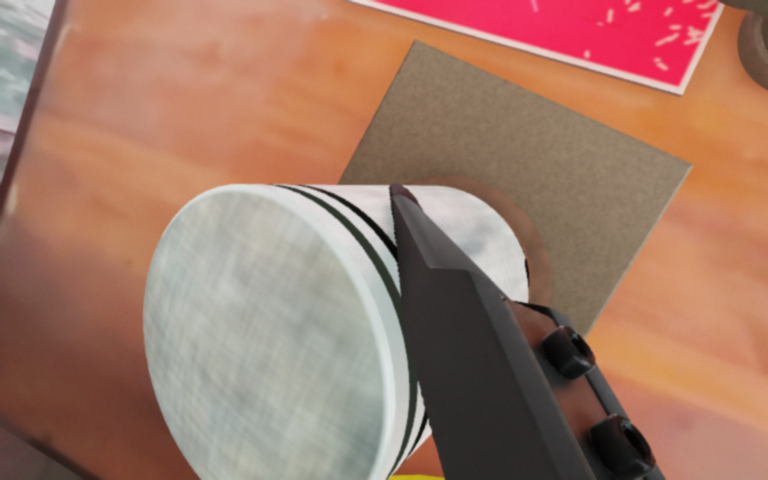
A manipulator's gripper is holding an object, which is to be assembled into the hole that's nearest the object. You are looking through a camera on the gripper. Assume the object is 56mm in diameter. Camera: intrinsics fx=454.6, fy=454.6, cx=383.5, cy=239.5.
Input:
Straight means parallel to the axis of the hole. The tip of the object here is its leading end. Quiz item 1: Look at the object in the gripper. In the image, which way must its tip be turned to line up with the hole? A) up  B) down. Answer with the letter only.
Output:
B
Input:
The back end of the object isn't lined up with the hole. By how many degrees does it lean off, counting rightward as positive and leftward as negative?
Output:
-17°
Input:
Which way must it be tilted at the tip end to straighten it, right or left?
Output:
left
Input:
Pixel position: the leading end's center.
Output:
[431, 283]
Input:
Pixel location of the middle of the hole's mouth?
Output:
[439, 280]
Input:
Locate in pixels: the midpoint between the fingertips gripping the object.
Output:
[318, 283]
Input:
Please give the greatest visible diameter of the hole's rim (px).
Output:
177 px
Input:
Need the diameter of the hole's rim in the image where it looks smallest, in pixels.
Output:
173 px
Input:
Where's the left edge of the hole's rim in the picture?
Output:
[356, 279]
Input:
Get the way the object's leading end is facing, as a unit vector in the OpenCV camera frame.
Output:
[0.53, -0.10, 0.84]
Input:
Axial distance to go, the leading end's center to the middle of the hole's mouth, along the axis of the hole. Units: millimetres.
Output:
Can't tell exactly from nearly end-on: probably 9 to 25 mm. A look from the side would settle it.
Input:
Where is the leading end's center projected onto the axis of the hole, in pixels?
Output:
[431, 283]
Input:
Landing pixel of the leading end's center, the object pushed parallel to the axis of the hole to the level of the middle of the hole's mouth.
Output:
[439, 280]
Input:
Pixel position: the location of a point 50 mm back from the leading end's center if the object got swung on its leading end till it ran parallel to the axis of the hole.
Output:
[387, 300]
